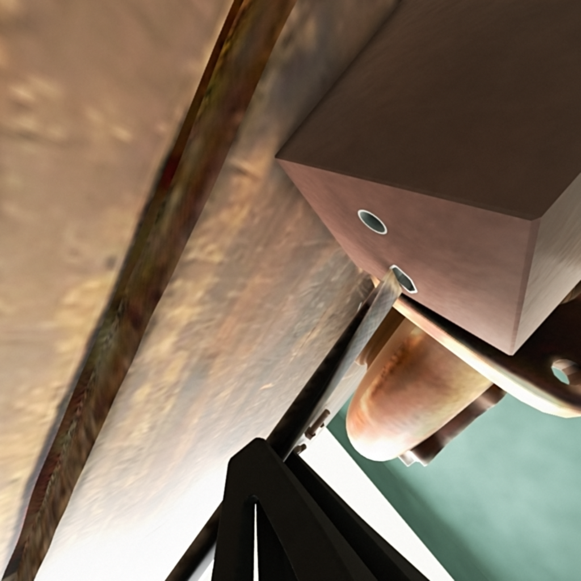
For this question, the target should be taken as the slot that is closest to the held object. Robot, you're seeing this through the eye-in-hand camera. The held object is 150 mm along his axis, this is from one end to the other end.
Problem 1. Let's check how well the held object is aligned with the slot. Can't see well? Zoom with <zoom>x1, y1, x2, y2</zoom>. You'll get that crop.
<zoom>250, 240, 430, 420</zoom>
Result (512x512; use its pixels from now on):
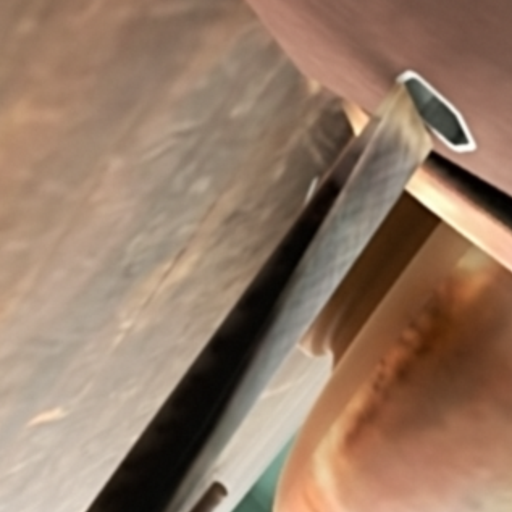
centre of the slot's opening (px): x=435, y=114
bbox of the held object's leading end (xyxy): [394, 79, 435, 147]
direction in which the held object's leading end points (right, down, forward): [0.60, -0.79, 0.09]
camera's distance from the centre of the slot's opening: 10.3 cm
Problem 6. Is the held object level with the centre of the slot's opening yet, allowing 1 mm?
yes
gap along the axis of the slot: 1 mm
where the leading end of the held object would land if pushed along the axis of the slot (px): x=420, y=110
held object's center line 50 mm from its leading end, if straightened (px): x=172, y=398
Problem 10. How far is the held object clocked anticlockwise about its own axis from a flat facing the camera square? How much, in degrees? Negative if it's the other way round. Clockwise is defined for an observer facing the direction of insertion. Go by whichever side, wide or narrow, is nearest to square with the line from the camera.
28.4
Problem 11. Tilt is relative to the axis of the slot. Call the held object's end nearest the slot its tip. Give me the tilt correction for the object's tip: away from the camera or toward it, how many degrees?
Toward the camera, 6.4°
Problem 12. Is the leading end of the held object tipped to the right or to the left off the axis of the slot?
left
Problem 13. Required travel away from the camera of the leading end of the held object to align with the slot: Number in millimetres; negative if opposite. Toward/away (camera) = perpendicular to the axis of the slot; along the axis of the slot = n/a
-3
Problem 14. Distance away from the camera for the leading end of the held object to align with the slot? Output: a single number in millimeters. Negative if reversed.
-3
